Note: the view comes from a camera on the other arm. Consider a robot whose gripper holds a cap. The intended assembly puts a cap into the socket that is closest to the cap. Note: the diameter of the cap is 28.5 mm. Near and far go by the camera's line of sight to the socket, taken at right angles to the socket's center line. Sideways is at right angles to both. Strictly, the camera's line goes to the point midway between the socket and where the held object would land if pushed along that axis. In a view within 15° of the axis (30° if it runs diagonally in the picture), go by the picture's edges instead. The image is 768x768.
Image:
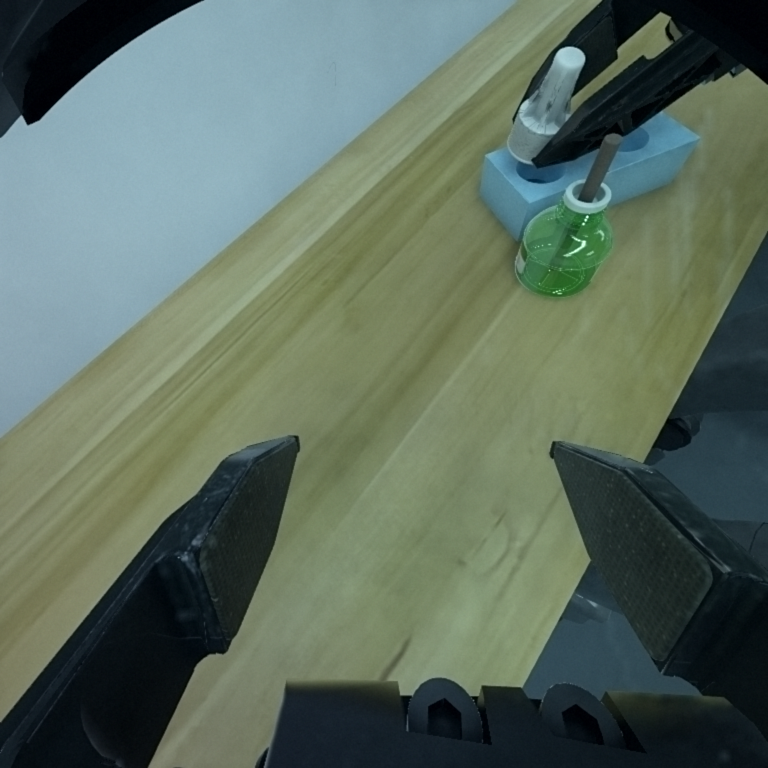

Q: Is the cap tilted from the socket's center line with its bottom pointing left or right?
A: left
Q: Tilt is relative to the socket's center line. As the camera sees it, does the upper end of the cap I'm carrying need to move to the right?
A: No
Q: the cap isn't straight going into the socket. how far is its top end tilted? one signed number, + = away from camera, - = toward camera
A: -6°
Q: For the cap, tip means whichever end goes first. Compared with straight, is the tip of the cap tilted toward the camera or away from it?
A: The tip is tilted 6° away from the camera.
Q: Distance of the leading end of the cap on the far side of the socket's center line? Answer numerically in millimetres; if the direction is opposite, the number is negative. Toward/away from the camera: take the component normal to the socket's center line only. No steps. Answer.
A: -3.2
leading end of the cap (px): (531, 145)
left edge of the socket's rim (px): (516, 165)
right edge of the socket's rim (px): (566, 170)
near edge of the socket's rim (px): (536, 183)
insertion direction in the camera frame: [0.12, 0.42, 0.90]
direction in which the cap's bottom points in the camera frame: [0.00, 0.27, 0.96]
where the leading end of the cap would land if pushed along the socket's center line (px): (525, 169)
